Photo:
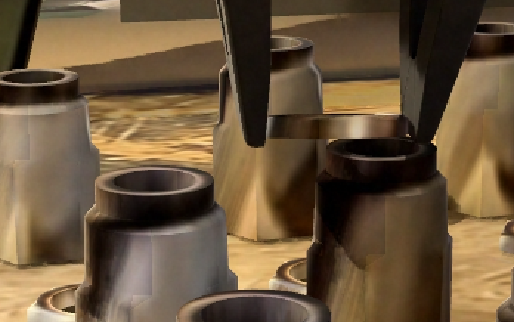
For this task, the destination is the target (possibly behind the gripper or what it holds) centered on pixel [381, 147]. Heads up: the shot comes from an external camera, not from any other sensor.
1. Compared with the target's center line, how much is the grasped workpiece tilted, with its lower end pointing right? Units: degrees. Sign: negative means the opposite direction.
1

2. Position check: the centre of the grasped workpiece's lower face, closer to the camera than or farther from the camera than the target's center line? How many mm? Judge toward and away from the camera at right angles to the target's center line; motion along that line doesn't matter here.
Closer, 8.4 mm

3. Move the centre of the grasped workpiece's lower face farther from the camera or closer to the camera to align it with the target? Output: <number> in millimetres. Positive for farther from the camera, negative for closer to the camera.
8.4

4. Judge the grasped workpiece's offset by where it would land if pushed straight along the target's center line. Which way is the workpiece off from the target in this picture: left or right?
left

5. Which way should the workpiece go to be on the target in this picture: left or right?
right

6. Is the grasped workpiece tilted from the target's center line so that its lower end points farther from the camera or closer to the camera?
Closer

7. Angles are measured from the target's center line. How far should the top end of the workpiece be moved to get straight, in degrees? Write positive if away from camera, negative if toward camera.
-12°
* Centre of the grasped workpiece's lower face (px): [335, 136]
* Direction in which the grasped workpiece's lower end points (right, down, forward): [0.01, 1.00, 0.08]
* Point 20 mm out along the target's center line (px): [382, 43]
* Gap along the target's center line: 4.1 mm
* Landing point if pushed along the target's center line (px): [335, 157]
